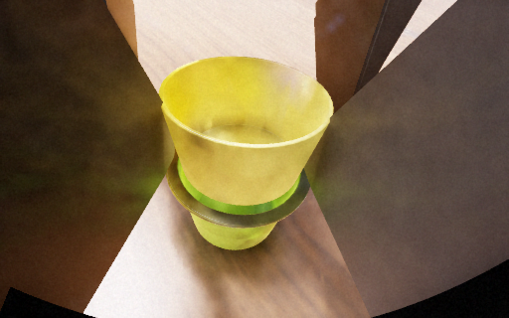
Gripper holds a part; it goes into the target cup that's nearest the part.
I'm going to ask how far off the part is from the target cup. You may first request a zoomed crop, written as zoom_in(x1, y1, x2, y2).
zoom_in(110, 10, 370, 270)
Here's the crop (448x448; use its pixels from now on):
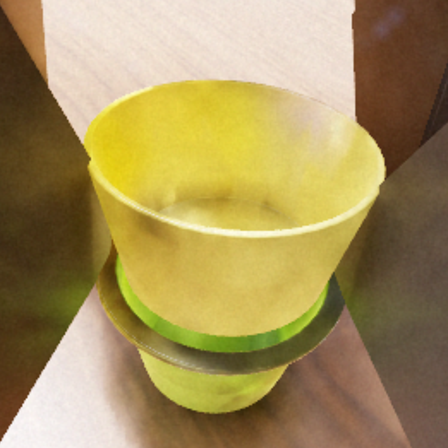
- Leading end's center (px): (226, 257)
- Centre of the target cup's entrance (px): (225, 261)
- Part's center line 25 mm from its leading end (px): (236, 155)
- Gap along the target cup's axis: 5.0 mm
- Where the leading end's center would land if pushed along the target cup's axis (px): (224, 273)
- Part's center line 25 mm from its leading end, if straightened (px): (238, 160)
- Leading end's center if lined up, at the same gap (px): (226, 245)

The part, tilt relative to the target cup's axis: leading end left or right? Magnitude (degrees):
Right, 1°

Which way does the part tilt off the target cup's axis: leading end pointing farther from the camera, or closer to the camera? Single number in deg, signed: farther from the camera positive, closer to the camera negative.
-4

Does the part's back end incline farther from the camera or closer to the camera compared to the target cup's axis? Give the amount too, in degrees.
Farther, 4°

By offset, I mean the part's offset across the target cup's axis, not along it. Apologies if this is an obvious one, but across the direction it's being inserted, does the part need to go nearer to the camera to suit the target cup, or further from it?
further

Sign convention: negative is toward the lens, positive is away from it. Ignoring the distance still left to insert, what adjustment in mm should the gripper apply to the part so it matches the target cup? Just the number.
3.7
